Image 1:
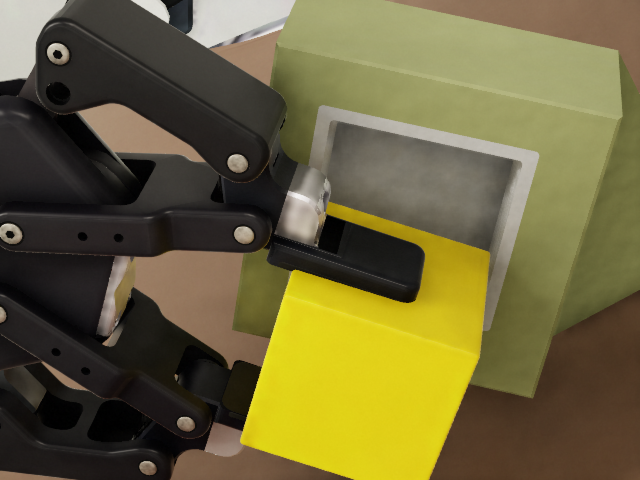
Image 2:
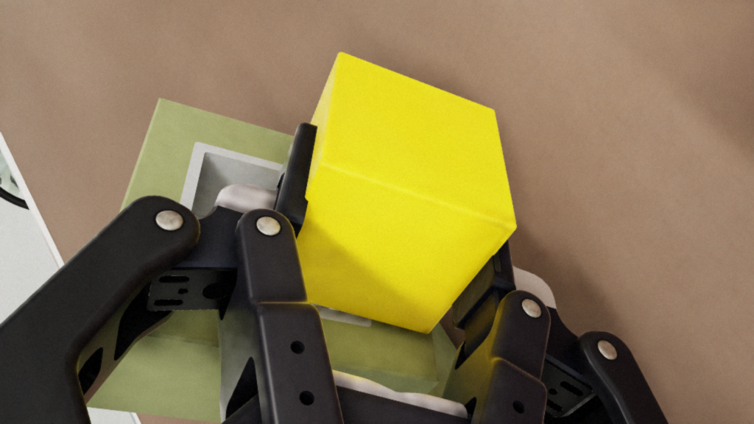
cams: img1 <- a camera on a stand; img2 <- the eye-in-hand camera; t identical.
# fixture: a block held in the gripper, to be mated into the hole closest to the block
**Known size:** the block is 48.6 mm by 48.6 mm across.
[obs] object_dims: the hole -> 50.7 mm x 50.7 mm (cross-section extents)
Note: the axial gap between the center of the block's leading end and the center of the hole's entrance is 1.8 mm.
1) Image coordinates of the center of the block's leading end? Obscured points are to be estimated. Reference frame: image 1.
x=379, y=295
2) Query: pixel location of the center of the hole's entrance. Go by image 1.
x=407, y=222
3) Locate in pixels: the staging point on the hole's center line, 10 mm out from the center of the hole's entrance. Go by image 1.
x=403, y=241
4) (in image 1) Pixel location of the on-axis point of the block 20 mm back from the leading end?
x=369, y=336
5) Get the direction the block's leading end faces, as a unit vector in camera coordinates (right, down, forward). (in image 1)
[0.16, -0.50, 0.85]
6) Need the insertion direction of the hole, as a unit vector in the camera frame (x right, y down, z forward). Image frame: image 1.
[0.16, -0.52, 0.84]
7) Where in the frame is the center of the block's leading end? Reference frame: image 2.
x=354, y=249
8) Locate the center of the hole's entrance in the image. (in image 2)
x=277, y=228
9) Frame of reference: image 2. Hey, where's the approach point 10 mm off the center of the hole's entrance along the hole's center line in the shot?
x=287, y=206
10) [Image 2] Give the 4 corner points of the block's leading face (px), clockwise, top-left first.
x=289, y=174, x=424, y=217, x=428, y=336, x=263, y=292
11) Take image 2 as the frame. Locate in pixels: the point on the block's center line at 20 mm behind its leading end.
x=379, y=206
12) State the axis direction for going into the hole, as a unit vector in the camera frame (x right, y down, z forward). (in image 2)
[-0.39, 0.65, 0.65]
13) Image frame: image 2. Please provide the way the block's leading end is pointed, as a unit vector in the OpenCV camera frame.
[-0.38, 0.66, 0.65]
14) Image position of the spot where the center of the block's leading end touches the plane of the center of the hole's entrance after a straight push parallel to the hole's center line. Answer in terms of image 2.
x=352, y=253
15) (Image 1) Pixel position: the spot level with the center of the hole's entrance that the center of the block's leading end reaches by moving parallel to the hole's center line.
x=379, y=291
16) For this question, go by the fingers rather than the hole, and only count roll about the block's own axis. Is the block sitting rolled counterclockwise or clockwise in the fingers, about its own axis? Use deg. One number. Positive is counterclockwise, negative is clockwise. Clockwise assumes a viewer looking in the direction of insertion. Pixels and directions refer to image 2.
1
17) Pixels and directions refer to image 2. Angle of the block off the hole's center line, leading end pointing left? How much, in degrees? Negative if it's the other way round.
-1
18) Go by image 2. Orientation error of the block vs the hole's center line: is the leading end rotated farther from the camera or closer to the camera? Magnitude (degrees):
1° farther
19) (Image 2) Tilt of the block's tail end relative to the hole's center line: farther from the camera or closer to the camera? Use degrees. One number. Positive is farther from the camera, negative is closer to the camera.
-1
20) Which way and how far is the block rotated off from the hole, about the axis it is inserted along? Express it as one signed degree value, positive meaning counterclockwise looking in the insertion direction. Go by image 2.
-6°
